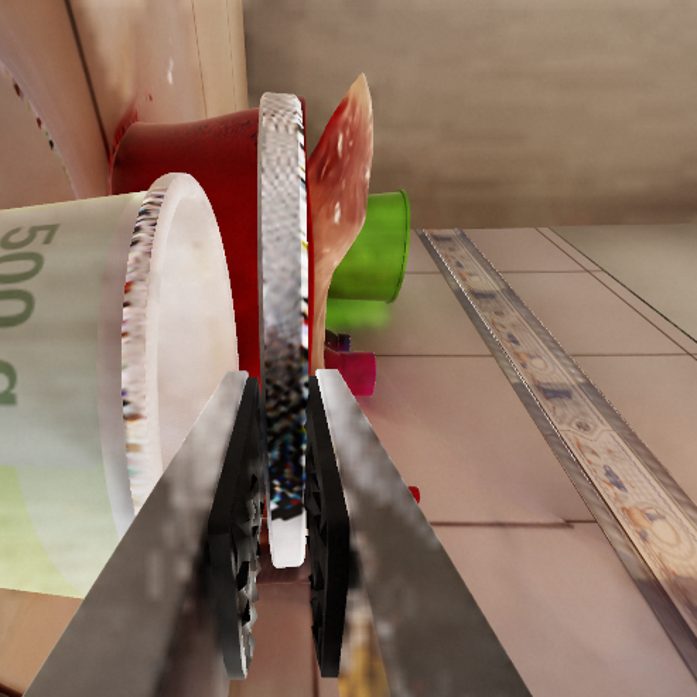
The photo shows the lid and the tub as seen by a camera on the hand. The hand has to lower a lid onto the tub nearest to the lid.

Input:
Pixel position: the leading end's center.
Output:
[273, 361]

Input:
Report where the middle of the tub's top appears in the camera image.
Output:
[218, 413]

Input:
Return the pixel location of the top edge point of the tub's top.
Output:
[210, 198]

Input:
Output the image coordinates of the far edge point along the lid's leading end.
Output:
[278, 369]

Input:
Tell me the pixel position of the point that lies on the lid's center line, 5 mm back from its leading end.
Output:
[289, 360]

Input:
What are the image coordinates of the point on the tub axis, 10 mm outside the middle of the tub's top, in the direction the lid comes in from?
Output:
[250, 412]

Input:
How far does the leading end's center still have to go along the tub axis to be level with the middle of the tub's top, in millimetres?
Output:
17 mm

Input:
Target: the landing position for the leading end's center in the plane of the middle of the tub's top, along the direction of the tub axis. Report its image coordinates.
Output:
[219, 361]

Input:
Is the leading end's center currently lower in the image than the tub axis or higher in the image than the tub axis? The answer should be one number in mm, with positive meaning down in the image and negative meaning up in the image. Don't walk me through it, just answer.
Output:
-16

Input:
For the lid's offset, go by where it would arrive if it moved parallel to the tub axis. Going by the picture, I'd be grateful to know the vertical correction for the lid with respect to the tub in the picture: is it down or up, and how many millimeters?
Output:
Down, 16 mm

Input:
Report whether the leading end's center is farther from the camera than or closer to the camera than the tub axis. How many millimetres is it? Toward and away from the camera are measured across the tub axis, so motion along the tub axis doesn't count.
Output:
Unclear from this view: probably between 2 mm farther and 12 mm farther. I'd look again from closer, or from another side.

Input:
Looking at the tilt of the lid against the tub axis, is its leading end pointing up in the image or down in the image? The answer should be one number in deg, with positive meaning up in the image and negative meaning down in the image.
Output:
-1
